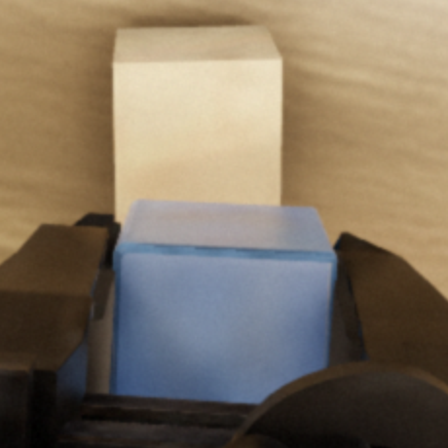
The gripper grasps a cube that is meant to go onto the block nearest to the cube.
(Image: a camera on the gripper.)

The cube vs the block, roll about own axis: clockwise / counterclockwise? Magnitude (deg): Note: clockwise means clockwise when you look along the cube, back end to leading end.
clockwise, 3°
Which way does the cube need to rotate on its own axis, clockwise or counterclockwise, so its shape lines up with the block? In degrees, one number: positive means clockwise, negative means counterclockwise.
-3
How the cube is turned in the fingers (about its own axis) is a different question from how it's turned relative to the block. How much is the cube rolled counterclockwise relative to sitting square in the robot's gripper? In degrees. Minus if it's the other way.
1
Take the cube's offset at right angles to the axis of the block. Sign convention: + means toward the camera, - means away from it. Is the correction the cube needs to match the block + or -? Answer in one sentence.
The correction is +.
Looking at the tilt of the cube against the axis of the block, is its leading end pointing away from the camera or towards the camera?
away
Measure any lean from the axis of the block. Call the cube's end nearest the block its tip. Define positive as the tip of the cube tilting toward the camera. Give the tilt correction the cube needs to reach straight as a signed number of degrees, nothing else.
10
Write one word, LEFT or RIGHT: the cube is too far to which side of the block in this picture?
RIGHT
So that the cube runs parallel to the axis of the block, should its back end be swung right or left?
right
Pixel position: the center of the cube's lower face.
(219, 296)
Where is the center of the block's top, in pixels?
(198, 227)
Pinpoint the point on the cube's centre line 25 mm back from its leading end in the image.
(220, 348)
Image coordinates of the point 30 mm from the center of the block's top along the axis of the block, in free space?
(207, 301)
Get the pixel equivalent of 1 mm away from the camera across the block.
5.3
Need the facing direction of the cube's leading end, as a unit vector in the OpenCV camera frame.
[0.02, -0.07, 1.00]
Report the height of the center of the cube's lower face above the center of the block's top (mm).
27.3 mm
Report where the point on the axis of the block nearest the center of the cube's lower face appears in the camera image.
(206, 293)
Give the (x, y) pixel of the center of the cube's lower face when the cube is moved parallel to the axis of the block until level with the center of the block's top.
(209, 230)
